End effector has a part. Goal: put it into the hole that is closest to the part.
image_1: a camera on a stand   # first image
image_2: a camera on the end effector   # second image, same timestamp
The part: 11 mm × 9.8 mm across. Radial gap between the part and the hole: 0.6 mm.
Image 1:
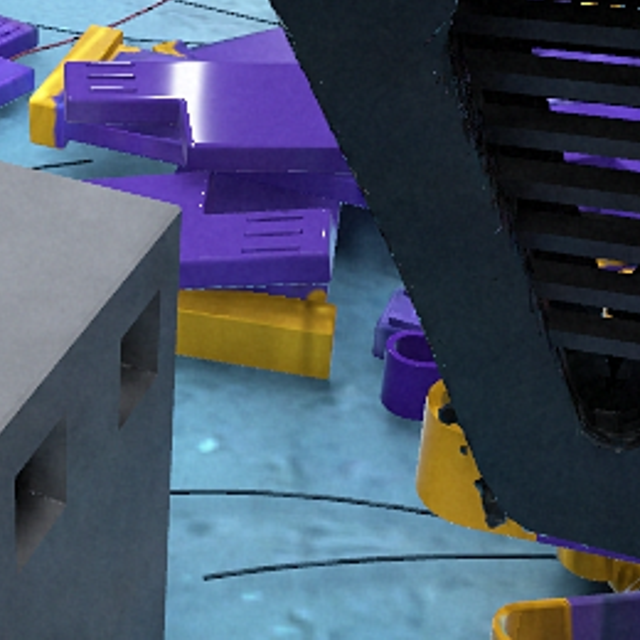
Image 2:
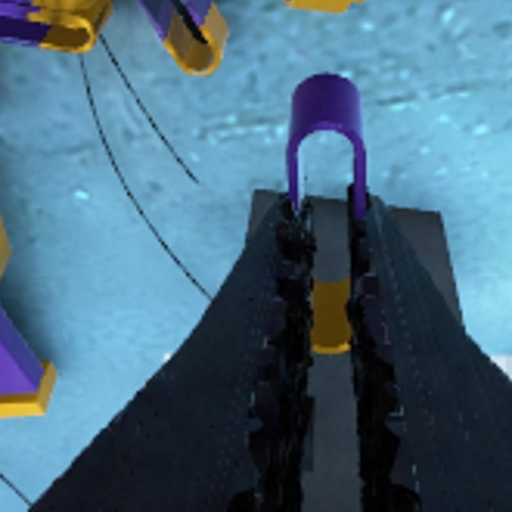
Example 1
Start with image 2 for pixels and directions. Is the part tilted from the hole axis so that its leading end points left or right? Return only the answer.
Right
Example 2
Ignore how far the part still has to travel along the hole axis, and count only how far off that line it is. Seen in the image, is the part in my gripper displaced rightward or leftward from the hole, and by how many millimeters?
Rightward, 3 mm
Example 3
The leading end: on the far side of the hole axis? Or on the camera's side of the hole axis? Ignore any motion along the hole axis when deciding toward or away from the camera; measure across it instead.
Camera's side
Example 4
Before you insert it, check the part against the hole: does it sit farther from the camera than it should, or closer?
Closer
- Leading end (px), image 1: (420, 440)
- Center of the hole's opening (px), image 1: (140, 358)
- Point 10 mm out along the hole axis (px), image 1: (225, 384)
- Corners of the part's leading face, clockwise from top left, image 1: (428, 374), (425, 417), (412, 507), (416, 461)
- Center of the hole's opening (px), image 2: (282, 428)
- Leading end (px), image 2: (330, 320)
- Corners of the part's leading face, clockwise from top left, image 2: (308, 289), (352, 288), (354, 354), (306, 355)
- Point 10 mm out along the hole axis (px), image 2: (291, 390)
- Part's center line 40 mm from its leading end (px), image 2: (325, 96)
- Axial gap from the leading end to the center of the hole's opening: 31 mm
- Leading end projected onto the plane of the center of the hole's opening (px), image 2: (299, 449)
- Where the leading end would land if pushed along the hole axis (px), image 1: (129, 350)
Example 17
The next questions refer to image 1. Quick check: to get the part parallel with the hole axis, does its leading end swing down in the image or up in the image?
Up
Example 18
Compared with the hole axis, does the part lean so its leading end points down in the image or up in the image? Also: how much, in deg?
Down, 6°
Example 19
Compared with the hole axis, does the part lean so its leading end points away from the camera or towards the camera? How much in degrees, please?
Towards, 8°
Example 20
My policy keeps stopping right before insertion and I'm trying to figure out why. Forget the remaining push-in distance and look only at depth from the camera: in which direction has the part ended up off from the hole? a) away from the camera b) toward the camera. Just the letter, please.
b
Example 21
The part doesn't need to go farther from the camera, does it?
Yes, it does.
